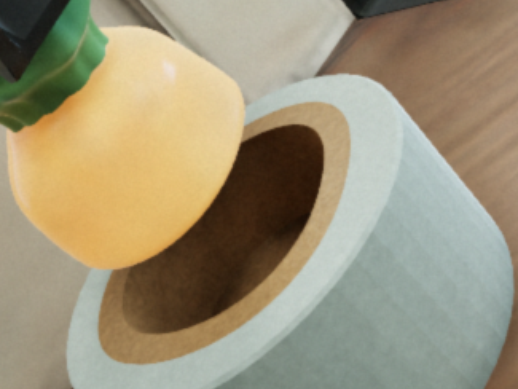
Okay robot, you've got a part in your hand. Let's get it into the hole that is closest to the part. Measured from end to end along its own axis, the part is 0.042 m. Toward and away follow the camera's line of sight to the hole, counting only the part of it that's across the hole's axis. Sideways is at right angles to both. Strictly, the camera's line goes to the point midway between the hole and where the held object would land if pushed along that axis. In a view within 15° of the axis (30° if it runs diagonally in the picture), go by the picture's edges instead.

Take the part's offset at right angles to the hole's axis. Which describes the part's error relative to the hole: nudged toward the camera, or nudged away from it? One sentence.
It's nudged away from the camera.
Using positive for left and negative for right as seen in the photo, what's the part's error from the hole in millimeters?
+1.0 mm
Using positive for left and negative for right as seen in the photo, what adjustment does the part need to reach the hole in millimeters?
-1.0 mm
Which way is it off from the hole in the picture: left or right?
Left
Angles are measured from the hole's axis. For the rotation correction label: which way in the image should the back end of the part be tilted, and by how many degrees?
Right, 5°
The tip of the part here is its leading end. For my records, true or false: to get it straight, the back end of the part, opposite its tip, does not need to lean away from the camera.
False
